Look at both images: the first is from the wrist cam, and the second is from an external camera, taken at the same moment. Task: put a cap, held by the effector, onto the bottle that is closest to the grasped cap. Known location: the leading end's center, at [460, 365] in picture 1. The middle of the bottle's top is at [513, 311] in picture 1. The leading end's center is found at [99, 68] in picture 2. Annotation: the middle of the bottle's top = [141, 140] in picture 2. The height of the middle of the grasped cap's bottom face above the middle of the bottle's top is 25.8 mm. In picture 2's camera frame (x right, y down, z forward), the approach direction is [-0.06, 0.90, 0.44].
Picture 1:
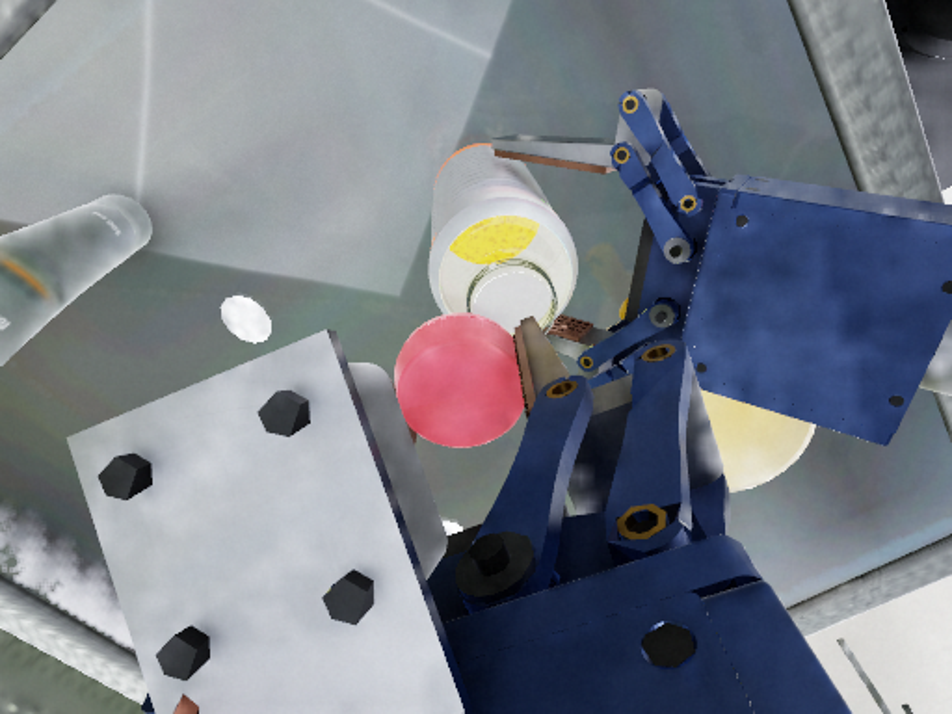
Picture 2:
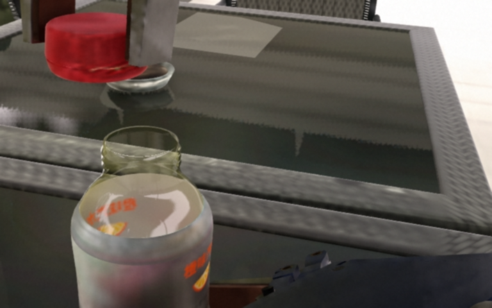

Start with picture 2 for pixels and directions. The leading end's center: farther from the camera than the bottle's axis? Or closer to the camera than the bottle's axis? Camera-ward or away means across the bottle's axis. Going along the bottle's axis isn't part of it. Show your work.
Picture 2: leading end at [99, 68], bottle at [141, 140]
Picture 1: leading end at [460, 365], bottle at [513, 311]
Let g be the gap along the axis, d the offset away from picture 2's camera, and s the offset to the right in picture 2
s ≈ -14.8 mm
In picture 2 it looks 28.8 mm out along the axis: 0.91 g + 0.42 d + 0.02 s = 28.8
In picture 1 it looks 12.0 mm out along the axis: 0.43 g - 0.64 d - 0.64 s = 12.0
Solving: g = 25.8 mm, d = 13.4 mm
=> farther
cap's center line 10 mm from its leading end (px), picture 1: [461, 382]
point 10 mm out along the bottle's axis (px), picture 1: [516, 324]
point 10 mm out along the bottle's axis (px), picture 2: [140, 117]
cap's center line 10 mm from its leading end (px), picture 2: [98, 43]
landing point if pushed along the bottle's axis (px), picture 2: [103, 128]
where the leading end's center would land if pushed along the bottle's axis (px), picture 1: [458, 328]
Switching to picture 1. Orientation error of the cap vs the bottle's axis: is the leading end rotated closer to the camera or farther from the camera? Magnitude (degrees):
0 degrees
